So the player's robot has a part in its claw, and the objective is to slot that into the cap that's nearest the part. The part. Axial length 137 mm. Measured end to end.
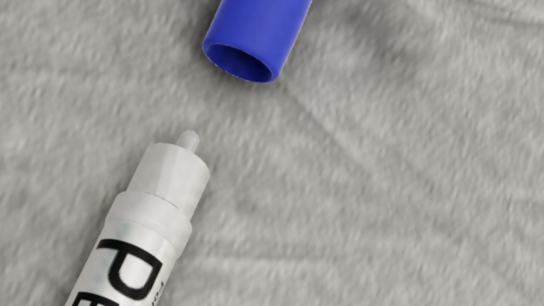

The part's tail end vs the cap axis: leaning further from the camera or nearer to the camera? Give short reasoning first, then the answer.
If it were straight, the part would be seen about 74° from end-on
It's seen about 59° from end-on
Its tail end leans 74 - 59 = 15° nearer to the camera, so its leading end points further from the camera
So: nearer
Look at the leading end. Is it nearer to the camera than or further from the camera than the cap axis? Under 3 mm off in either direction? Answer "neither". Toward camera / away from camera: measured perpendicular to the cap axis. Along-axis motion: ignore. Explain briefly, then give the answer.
Leading end at (193, 132), cap at (238, 63)
Gap along the axis ≈ 18.2 mm
Pushed straight in, it lands at (231, 50)
Its miss has a component of 8.7 px nearer to the camera
Scale that way ≈ 1.83 px/mm
Offset = 8.7 / 1.83 = 4.8 mm
So: nearer
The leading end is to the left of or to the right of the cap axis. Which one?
left
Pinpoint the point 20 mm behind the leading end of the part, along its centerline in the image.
(152, 218)
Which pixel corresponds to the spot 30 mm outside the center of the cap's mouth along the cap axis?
(177, 197)
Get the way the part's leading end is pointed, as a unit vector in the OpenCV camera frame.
[0.36, -0.80, 0.48]
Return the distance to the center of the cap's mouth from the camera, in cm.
20.4 cm
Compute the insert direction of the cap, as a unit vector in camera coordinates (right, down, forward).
[0.40, -0.88, 0.24]
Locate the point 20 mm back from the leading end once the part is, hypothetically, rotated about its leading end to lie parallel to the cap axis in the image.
(149, 226)
